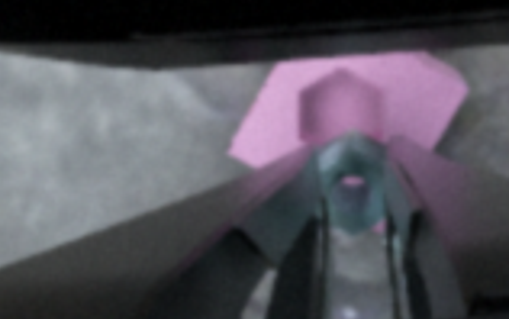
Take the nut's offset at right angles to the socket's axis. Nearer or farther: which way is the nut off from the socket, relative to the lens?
Farther

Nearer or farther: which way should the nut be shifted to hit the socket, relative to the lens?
Nearer

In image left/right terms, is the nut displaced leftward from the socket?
No
